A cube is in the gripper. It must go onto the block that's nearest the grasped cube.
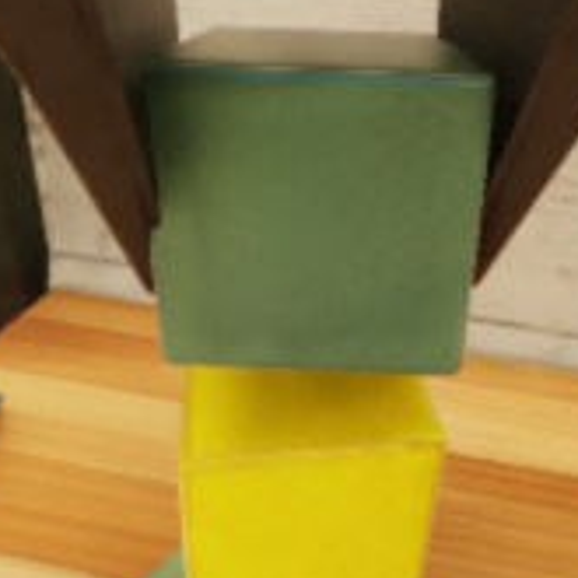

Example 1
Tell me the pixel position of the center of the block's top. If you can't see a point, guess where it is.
(302, 363)
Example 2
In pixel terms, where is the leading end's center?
(319, 302)
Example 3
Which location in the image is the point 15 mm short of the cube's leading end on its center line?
(322, 179)
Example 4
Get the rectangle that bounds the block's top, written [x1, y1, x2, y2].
[176, 294, 450, 464]
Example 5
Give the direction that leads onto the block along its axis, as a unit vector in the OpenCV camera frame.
[-0.07, 0.88, 0.46]
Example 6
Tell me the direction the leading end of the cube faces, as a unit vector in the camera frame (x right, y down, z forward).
[-0.03, 0.92, 0.39]
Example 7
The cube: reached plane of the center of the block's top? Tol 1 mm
no
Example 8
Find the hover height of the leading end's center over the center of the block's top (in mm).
8.8
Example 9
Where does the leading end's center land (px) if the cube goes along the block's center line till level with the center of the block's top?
(316, 362)
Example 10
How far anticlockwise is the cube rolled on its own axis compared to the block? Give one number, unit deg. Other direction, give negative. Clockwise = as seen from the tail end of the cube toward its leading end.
-12
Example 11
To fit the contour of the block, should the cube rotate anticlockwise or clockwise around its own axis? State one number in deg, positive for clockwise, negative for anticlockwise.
-12
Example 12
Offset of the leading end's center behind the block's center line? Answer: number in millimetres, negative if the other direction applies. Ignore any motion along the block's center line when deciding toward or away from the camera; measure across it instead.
0.2
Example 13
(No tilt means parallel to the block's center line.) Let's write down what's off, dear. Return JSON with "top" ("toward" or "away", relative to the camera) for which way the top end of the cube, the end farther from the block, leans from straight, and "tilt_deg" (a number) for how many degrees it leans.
{"top": "away", "tilt_deg": 5}
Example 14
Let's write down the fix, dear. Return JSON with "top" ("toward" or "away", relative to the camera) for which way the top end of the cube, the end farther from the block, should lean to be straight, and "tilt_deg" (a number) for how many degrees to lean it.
{"top": "toward", "tilt_deg": 5}
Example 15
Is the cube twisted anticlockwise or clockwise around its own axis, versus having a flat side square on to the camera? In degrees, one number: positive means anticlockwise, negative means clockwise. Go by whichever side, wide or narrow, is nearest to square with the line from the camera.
-3
